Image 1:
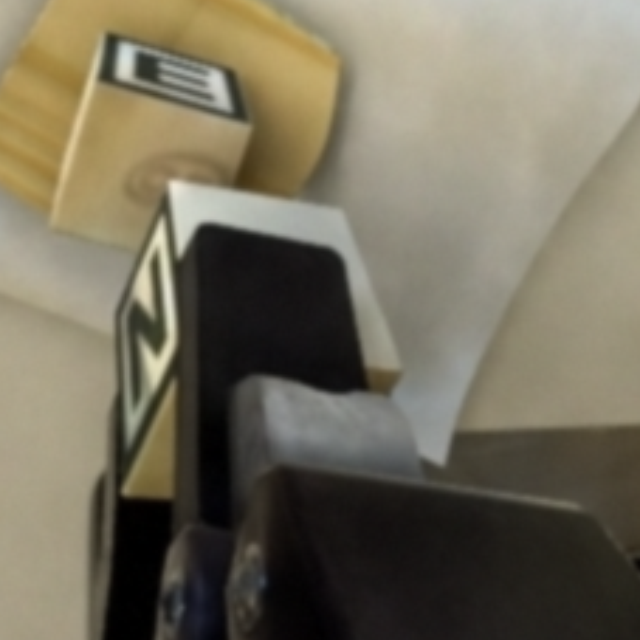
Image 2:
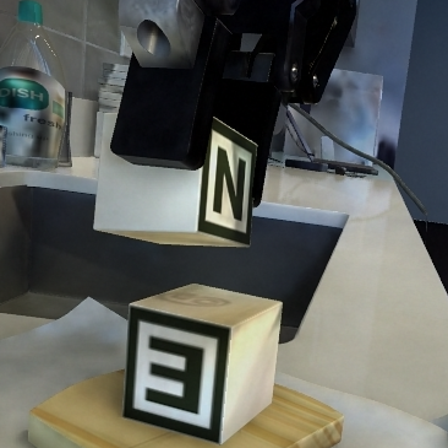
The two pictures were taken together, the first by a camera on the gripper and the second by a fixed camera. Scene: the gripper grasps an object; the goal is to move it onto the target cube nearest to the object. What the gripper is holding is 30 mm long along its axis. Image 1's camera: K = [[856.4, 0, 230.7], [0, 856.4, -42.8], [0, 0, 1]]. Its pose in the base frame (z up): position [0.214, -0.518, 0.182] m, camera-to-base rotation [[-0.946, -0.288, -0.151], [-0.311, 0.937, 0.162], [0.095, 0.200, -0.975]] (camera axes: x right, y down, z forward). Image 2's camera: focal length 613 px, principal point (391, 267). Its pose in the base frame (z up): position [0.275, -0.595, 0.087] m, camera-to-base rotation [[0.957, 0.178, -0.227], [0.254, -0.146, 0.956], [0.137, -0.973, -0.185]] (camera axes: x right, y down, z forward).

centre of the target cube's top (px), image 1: (150, 179)
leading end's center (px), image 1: (227, 261)
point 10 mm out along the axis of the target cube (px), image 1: (151, 207)
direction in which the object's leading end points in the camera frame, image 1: [-0.15, -0.45, 0.88]
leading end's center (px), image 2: (176, 239)
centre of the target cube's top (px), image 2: (210, 302)
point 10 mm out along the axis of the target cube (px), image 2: (213, 265)
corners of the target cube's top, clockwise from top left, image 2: (125, 302), (192, 282), (285, 301), (232, 326)
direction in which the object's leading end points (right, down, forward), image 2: [-0.06, 1.00, -0.08]
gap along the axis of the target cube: 14.2 mm
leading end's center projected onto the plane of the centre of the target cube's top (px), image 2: (172, 289)
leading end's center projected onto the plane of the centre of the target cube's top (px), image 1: (220, 218)
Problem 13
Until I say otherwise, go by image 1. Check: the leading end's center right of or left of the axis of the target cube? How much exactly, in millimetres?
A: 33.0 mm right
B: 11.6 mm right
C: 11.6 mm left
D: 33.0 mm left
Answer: B
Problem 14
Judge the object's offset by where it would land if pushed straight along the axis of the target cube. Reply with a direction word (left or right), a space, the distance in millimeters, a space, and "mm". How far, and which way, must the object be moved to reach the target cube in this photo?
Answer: left 11.6 mm
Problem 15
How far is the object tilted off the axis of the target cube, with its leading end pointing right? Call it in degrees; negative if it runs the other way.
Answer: -2
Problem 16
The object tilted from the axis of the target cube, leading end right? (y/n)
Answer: no
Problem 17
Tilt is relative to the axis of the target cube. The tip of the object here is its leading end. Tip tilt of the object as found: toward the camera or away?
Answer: As found, the tip is tilted 16° toward the camera.
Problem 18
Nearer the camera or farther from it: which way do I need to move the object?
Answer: Nearer the camera.
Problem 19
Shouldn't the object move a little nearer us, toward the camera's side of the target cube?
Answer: Yes
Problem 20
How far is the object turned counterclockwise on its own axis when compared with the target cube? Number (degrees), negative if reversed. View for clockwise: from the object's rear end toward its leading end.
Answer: 0
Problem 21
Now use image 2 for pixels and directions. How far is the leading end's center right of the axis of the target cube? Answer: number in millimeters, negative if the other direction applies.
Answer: -10.0
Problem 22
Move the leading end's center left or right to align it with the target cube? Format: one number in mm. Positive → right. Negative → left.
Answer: 10.0
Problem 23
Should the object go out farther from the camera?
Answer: No
